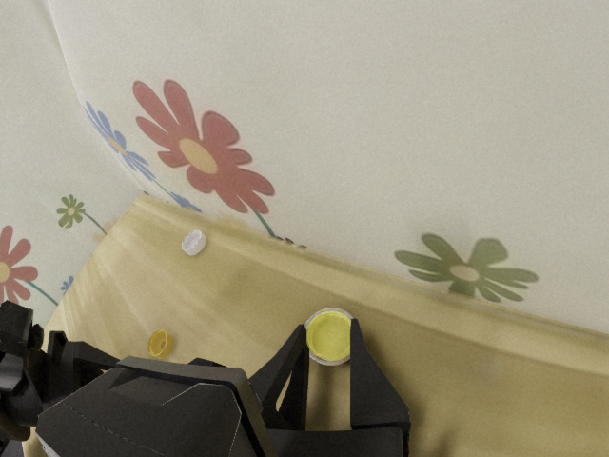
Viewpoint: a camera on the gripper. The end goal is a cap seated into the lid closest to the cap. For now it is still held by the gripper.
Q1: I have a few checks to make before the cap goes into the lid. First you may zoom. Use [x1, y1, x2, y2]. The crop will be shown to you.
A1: [260, 270, 400, 410]
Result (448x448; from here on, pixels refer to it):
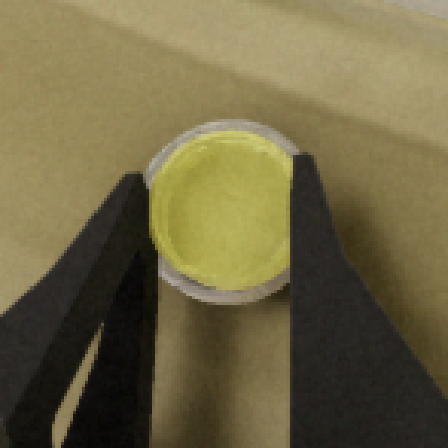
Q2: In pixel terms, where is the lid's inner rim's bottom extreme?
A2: [224, 290]
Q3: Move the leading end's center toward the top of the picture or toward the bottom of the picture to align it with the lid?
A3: up
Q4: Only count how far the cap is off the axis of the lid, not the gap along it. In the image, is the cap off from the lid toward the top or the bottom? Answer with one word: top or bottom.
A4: bottom
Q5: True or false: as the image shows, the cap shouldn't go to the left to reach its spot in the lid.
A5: False
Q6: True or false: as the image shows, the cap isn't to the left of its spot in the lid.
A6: True
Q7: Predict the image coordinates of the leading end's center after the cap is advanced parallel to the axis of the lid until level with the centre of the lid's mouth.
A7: [249, 231]
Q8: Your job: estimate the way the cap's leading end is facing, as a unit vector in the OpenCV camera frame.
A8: [0.29, 0.55, 0.78]
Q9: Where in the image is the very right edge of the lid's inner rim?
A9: [309, 190]
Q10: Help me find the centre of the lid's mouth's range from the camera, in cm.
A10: 18.6 cm
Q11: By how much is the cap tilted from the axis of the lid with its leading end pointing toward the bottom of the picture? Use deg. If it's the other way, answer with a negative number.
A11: -6
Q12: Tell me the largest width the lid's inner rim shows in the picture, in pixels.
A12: 178 px
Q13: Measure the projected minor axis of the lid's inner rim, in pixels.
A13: 158 px
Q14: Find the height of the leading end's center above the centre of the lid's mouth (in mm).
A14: 10.4 mm
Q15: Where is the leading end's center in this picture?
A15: [235, 217]
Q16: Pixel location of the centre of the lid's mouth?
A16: [220, 204]
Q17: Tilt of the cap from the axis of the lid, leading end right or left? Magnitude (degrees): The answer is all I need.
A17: left, 4 deg
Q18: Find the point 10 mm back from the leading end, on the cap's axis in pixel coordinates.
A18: [225, 207]
